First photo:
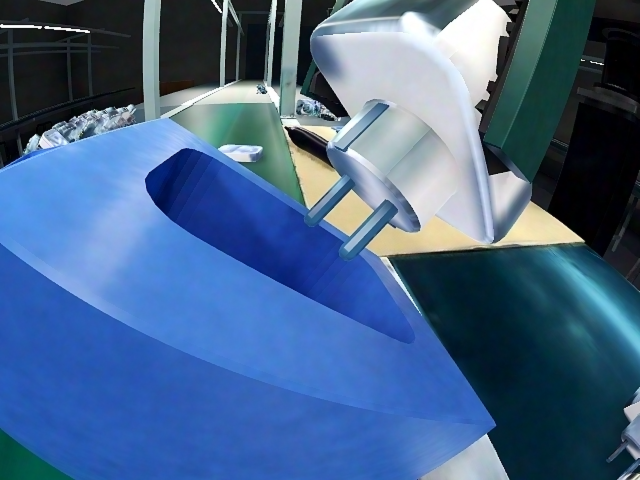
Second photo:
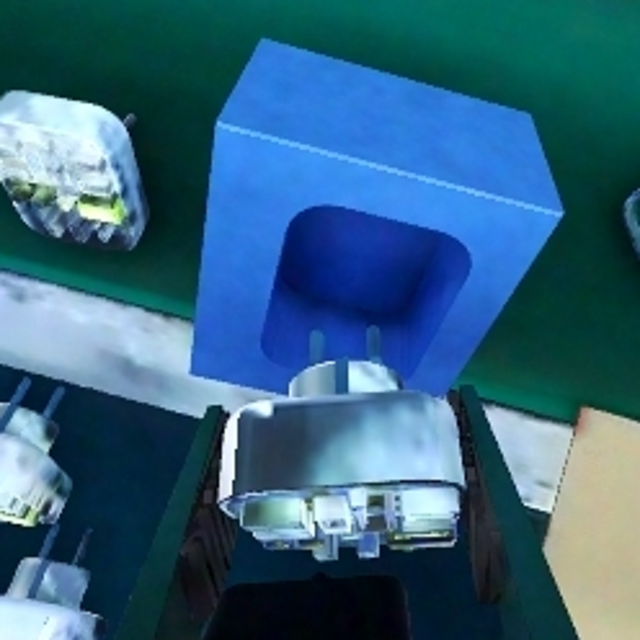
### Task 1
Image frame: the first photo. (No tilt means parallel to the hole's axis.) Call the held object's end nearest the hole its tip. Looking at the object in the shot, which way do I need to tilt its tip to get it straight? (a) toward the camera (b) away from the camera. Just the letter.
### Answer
b
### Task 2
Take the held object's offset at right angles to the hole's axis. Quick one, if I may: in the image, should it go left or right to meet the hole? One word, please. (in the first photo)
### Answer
left
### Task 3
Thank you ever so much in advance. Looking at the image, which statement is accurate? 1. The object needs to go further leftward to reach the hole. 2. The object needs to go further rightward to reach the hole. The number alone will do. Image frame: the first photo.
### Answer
1
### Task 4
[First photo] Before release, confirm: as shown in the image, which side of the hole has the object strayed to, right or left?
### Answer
Right
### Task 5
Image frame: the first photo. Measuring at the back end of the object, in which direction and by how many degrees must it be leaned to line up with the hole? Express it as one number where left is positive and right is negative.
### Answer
+6°
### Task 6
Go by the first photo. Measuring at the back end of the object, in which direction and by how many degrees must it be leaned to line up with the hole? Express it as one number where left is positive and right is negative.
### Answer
+6°
